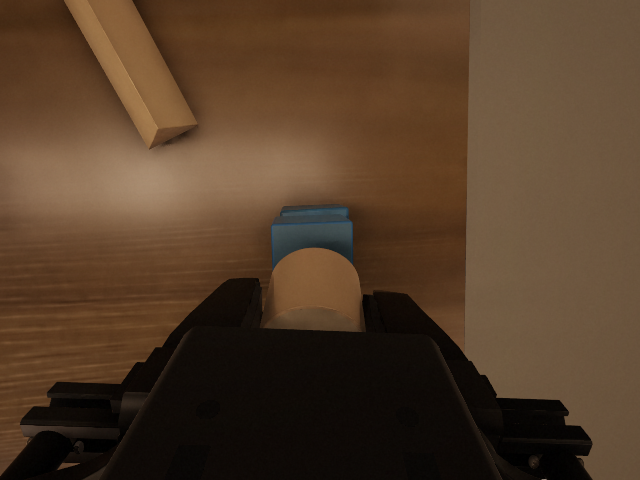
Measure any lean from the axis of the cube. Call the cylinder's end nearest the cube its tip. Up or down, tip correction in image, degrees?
Down 20°
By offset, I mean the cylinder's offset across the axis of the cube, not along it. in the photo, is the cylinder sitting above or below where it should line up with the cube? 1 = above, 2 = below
2
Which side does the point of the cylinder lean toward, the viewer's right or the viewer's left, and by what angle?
The viewer's right, 5°
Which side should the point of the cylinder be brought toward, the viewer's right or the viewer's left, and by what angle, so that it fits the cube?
The viewer's left, 5°
